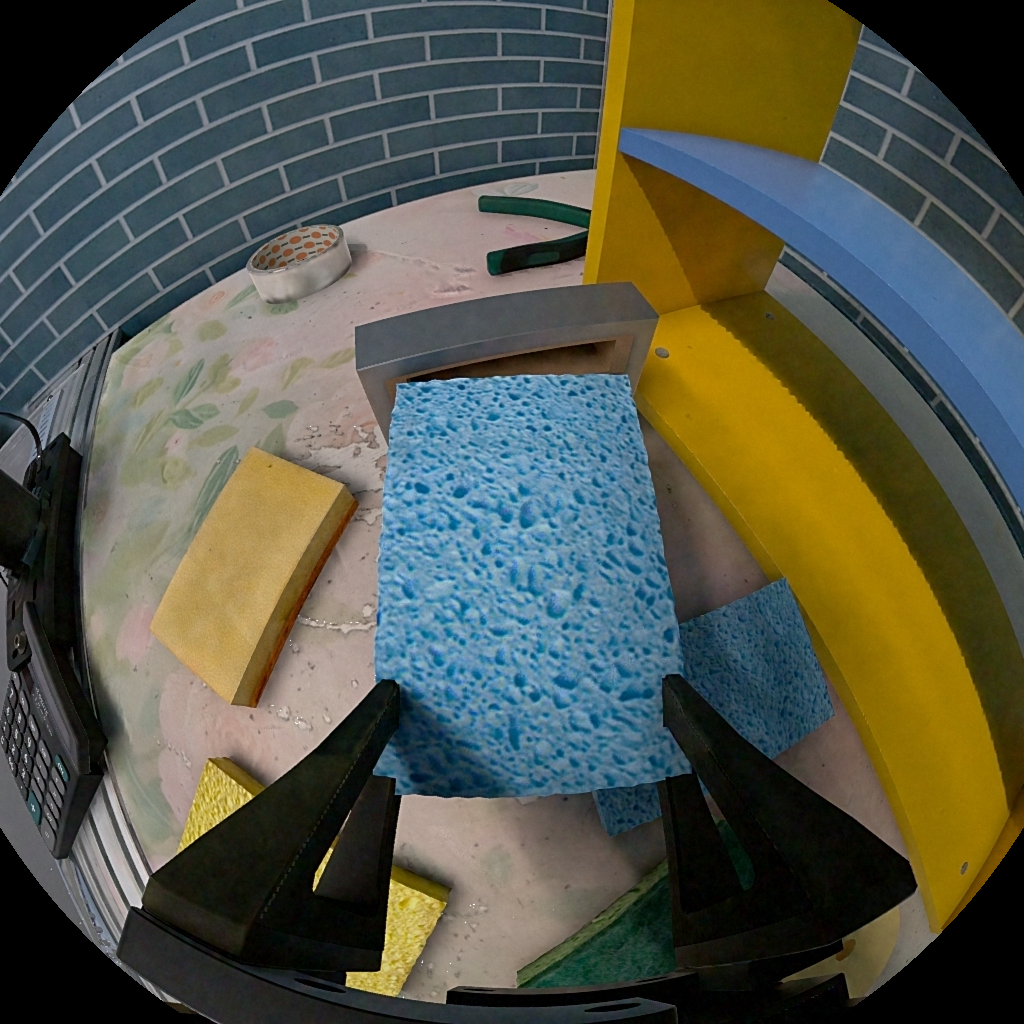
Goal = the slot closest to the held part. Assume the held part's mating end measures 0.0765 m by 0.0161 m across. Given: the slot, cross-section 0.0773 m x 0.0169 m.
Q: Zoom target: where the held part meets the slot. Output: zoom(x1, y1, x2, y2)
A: zoom(210, 240, 820, 850)
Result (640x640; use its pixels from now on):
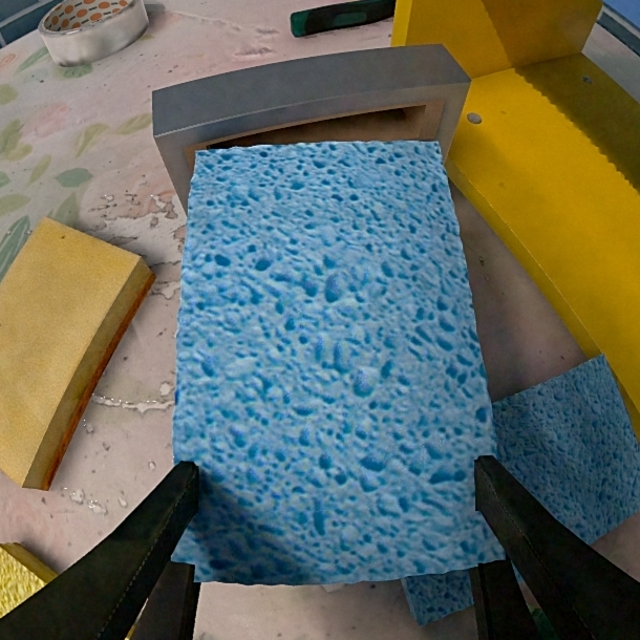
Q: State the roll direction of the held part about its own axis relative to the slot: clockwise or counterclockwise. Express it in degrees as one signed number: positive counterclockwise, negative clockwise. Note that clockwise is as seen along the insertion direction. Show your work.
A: Across its leading end, its midline runs from (201, 166) to (433, 154)
Matched to the slot, that would run from (200, 163) to (433, 156)
So it's rolled about 2° counterclockwise
Answer: +2
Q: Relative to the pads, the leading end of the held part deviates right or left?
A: left
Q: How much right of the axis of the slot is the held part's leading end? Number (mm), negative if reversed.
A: -3.4
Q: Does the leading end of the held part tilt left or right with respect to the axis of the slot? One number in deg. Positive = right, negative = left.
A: +13
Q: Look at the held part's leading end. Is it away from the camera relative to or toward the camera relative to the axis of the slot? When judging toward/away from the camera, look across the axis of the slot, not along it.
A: toward
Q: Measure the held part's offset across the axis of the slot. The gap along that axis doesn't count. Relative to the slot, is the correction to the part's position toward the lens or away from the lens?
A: Away from the lens
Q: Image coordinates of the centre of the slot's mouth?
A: (321, 138)
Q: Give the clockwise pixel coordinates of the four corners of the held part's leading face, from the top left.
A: (195, 150), (438, 138), (429, 169), (206, 180)
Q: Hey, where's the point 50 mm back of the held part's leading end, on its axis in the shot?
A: (326, 302)
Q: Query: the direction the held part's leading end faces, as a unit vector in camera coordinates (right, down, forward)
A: [-0.04, -0.91, 0.41]
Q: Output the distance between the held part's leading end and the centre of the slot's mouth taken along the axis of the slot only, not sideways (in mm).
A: 11.7 mm
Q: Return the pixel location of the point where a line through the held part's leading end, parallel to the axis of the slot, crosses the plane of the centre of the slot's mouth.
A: (308, 133)
